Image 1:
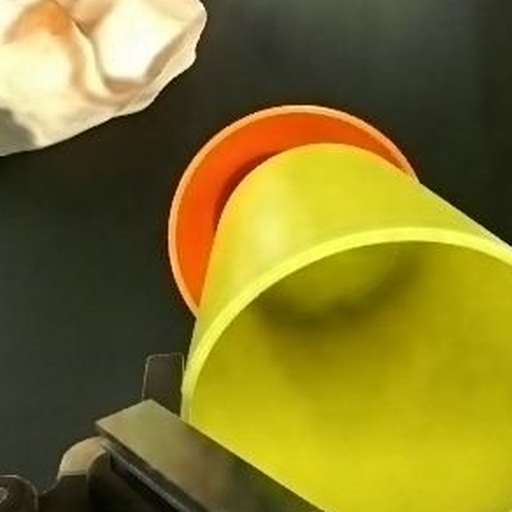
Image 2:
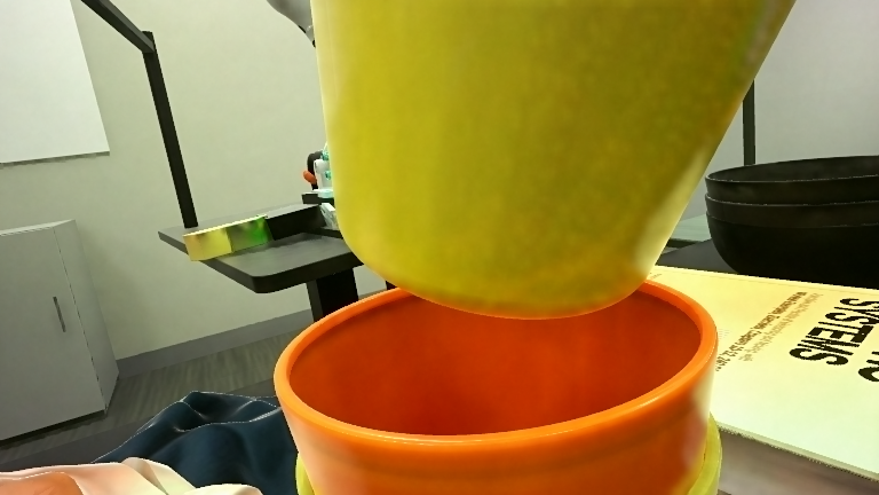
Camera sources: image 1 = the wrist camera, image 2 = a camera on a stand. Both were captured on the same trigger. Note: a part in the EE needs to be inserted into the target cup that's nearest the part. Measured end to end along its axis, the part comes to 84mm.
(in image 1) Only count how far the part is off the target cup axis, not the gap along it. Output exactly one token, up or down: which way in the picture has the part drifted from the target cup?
up

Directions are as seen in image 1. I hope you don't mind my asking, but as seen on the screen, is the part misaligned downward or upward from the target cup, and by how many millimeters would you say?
Upward, 1.4 mm

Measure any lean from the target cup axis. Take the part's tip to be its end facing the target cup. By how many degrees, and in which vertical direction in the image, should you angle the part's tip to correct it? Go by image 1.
20.1° down

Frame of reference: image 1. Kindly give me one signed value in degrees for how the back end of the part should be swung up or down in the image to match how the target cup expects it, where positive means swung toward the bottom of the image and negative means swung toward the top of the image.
-20.1°

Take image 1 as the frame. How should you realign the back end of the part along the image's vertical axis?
Tilt it up

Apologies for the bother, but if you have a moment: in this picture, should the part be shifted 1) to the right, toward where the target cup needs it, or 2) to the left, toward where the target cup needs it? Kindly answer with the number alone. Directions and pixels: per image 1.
2

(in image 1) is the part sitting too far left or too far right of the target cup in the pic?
too far right

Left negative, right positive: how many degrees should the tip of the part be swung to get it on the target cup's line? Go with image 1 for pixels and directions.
4.1°

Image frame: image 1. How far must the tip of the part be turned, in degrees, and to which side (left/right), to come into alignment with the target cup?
4.1 degrees, right

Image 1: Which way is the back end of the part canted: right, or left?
It's canted right.
